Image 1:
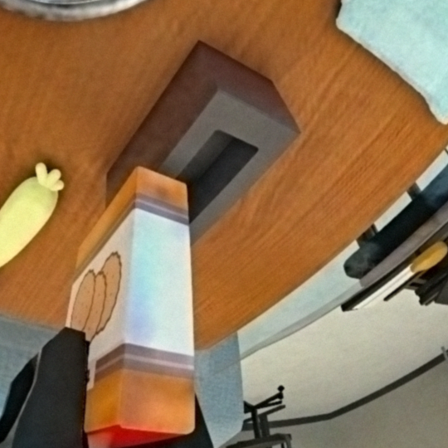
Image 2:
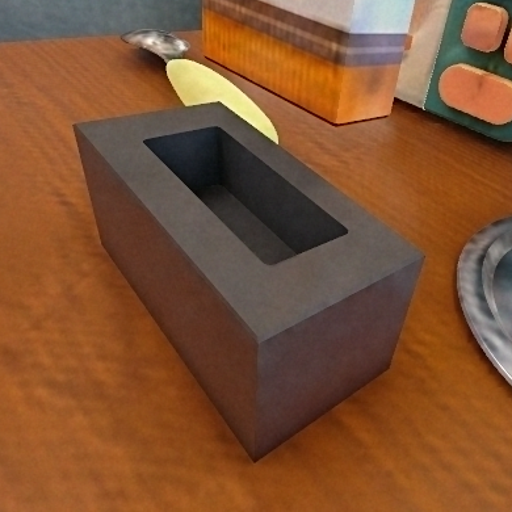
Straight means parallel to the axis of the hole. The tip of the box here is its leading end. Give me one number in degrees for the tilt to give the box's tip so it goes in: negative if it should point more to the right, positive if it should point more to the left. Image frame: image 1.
+4°
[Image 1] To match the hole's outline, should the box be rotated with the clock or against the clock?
with
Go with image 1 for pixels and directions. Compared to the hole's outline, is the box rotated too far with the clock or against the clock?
against
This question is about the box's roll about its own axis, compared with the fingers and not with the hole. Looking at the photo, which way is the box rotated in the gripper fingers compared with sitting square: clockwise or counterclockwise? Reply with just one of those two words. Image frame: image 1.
counterclockwise
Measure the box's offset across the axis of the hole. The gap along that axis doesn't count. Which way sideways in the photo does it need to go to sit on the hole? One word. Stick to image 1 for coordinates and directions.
right
